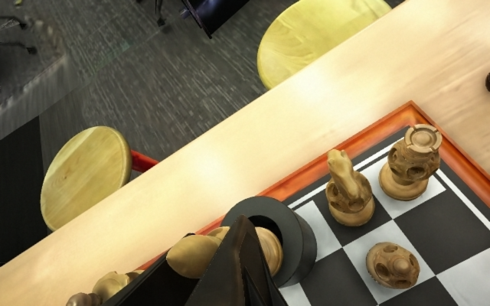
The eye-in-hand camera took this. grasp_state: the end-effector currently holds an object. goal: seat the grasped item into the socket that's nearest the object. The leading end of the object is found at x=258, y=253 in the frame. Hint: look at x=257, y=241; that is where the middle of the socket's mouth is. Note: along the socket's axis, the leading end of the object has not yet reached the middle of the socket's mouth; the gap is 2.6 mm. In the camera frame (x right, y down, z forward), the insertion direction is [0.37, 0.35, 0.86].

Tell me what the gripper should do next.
Swing the object's tail end 3.6 deg toward the top of the picture, pivoting on its leading end. Shift the object 7 mm toward the top of the picture and 3 mm away from the viewer. Then guide it straight in.
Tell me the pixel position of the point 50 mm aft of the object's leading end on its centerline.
x=221, y=256
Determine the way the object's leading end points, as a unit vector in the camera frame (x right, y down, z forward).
[0.35, 0.29, 0.89]
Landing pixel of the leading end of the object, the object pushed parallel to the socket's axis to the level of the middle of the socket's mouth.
x=259, y=253
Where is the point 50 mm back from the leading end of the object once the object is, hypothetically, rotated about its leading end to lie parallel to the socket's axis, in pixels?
x=220, y=248
